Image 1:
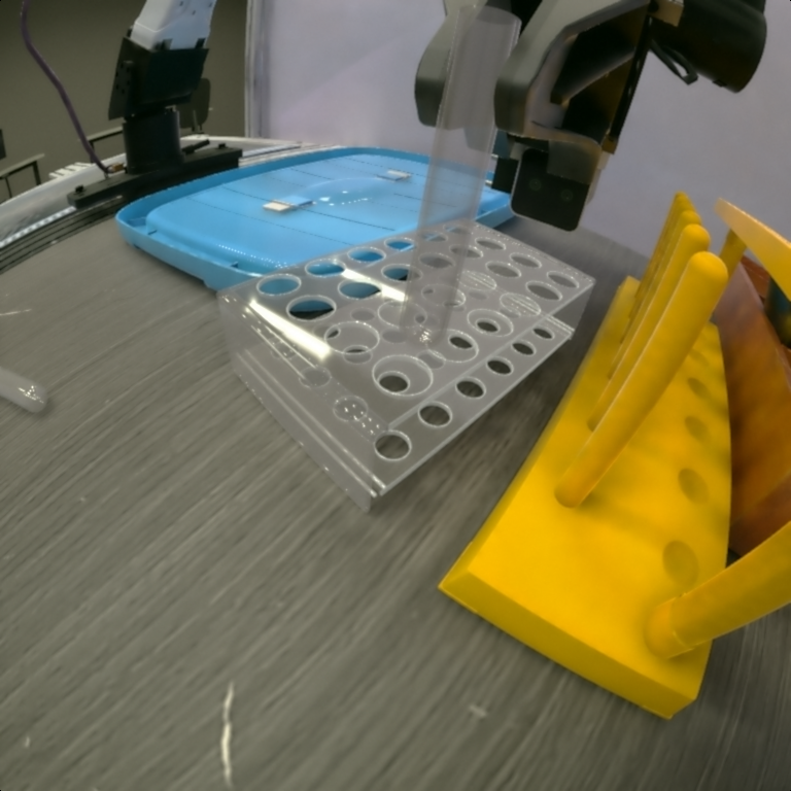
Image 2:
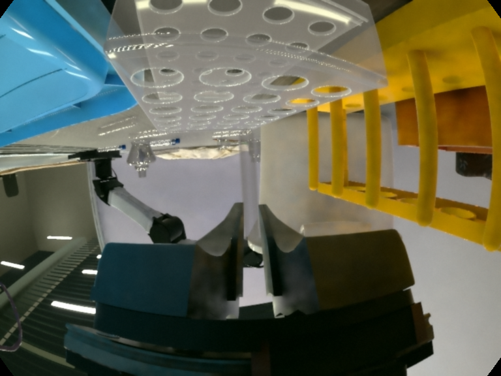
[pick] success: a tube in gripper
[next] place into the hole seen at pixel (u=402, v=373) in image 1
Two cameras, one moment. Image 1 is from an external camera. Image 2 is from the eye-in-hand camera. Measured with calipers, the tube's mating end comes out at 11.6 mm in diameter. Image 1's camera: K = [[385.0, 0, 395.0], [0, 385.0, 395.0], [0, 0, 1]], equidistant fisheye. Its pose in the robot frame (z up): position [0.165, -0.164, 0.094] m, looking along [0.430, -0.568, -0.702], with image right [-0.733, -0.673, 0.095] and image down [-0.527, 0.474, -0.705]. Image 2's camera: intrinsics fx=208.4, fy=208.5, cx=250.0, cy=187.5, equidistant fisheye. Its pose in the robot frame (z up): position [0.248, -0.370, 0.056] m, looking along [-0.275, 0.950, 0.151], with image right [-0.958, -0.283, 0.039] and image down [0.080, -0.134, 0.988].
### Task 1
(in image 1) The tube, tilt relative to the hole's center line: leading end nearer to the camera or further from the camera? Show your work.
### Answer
If it were straight, the tube would be seen about 53° from end-on
It's seen about 59° from end-on
Its back end leans 59 - 53 = 6° further from the camera, so its leading end points nearer to the camera
Answer: nearer
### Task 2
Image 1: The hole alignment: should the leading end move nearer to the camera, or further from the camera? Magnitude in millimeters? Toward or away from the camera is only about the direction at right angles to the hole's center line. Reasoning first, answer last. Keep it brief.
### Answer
Image 1: leading end at (418, 345), hole at (402, 373)
Image 2: leading end at (246, 128), hole at (246, 127)
Let g be the gap along the axis, d the offset away from image 1's camera, and s the offset to the right in image 1
s ≈ 2.7 mm
In image 1 it looks 7.5 mm out along the axis: 0.75 g + 0.66 d - 0.01 s = 7.5
In image 2 it looks 0.9 mm out along the axis: 0.99 g - 0.13 d - 0.05 s = 0.9
Solving: g = 2.2 mm, d = 8.9 mm
Answer: nearer, 8.9 mm
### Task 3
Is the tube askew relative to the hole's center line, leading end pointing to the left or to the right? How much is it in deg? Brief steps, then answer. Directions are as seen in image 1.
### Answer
Leading end at (418, 345)
50 mm back along its center line: (463, 140)
If it were straight, that would be at (452, 139)
The difference has a component of 12.5 px to the right
At about 5.21 px/mm, that's 12.5 / 5.21 = 2.4 mm
Its back end leans asin(2.4 / 50) = 3° that way, so its leading end points to the left
Answer: left, 3°
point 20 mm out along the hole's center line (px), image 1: (413, 300)
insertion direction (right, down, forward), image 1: [-0.10, 0.71, 0.70]
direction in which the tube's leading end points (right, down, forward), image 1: [-0.15, 0.76, 0.63]
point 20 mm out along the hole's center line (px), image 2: (247, 153)
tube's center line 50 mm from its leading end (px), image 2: (250, 199)
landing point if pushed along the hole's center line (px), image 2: (246, 125)
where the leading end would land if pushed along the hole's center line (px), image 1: (417, 352)
